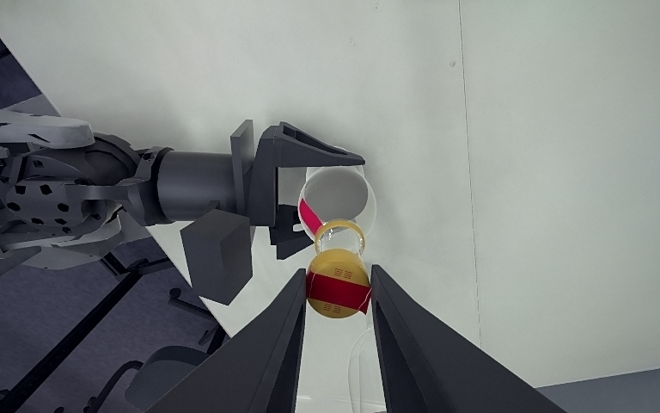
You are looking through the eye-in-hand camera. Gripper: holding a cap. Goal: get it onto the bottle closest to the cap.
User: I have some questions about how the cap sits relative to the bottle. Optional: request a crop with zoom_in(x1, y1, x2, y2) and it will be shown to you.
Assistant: zoom_in(260, 190, 410, 340)
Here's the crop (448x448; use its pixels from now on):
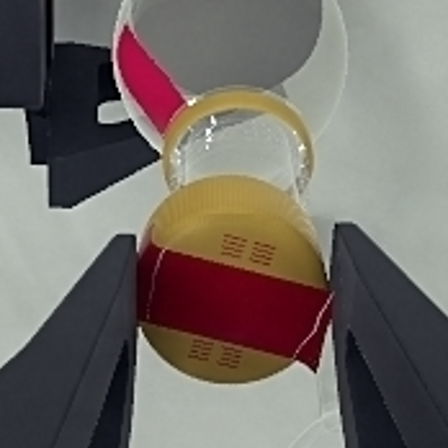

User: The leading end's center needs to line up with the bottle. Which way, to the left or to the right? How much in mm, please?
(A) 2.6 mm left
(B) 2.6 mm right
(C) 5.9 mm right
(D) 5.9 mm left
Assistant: B

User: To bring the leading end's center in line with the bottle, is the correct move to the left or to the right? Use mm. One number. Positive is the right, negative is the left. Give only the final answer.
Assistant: 2.6

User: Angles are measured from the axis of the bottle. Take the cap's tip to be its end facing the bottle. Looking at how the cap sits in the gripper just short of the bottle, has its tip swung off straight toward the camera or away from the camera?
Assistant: Its tip has swung 15° away from the camera.

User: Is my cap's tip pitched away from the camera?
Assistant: Yes.

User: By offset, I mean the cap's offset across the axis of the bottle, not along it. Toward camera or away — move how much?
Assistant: 4.9 mm away from the camera.
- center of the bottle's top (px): (241, 203)
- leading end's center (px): (229, 259)
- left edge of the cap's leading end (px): (138, 263)
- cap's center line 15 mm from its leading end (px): (231, 310)
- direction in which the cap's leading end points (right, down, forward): [0.00, -0.21, 0.98]
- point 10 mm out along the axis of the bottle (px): (243, 240)
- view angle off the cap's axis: 28°

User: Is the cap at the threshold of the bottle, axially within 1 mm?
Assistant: no
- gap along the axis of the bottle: 19.8 mm
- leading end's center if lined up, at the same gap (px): (245, 281)
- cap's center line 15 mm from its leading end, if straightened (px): (231, 333)
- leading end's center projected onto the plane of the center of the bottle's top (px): (226, 183)
